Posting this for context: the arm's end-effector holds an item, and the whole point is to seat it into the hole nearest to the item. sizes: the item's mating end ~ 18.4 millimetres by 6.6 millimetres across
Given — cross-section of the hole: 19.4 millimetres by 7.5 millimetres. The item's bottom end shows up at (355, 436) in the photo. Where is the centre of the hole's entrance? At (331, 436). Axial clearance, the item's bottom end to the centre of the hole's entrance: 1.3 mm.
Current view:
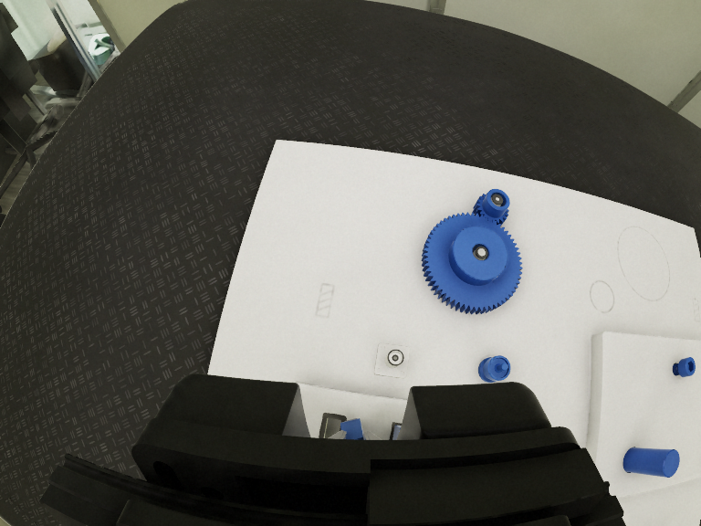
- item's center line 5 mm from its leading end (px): (355, 438)
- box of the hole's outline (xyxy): [320, 417, 341, 456]
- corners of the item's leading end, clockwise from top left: (344, 420), (357, 417), (365, 451), (353, 454)
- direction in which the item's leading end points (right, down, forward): [0.01, 0.25, 0.97]
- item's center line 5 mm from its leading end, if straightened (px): (355, 437)
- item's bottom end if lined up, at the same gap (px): (331, 437)
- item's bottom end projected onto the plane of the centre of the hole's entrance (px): (355, 436)
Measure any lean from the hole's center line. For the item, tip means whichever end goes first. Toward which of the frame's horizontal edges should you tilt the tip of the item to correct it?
Toward the bottom edge
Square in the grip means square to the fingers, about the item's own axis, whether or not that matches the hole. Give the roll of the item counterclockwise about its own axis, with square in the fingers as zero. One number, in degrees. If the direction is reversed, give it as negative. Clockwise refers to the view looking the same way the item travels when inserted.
15.3
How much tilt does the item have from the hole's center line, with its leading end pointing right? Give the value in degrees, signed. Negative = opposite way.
0.4
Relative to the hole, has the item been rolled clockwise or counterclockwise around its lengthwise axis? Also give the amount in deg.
23.0° counterclockwise
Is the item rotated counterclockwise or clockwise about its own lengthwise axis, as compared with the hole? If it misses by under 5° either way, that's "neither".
counterclockwise
